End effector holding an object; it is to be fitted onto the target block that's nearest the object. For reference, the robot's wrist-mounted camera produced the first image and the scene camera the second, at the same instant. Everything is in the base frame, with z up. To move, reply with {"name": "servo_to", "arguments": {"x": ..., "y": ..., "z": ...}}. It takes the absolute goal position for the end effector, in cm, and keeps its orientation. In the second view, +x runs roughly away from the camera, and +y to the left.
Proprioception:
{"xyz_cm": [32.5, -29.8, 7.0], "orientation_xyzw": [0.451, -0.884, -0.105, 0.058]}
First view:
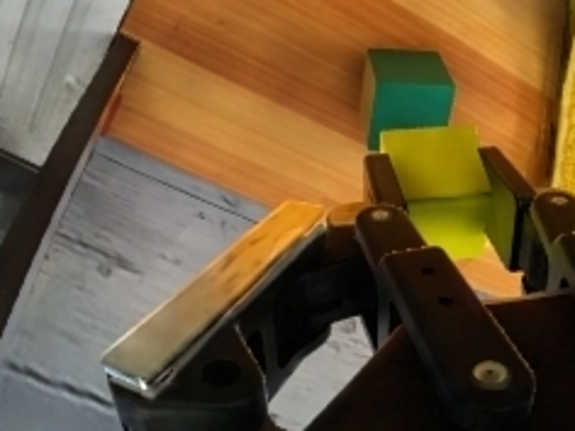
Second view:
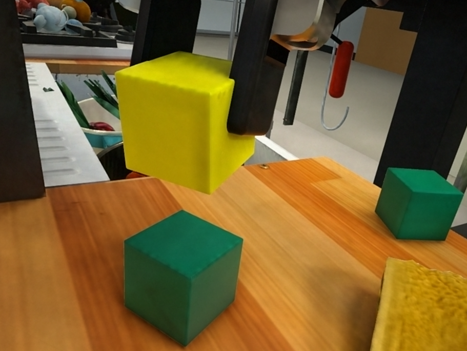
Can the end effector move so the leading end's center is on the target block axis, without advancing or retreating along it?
{"name": "servo_to", "arguments": {"x": 32.3, "y": -29.7, "z": 7.0}}
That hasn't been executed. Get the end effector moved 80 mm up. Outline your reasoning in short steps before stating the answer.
Now at [32.5, -29.8, 7.0]
Move by [0.0, 0.0, 8.0]
x: 32.5 + 0.0 = 32.5
y: -29.8 + 0.0 = -29.8
z: 7.0 + 8.0 = 15.0
Answer: {"name": "servo_to", "arguments": {"x": 32.5, "y": -29.8, "z": 15.0}}
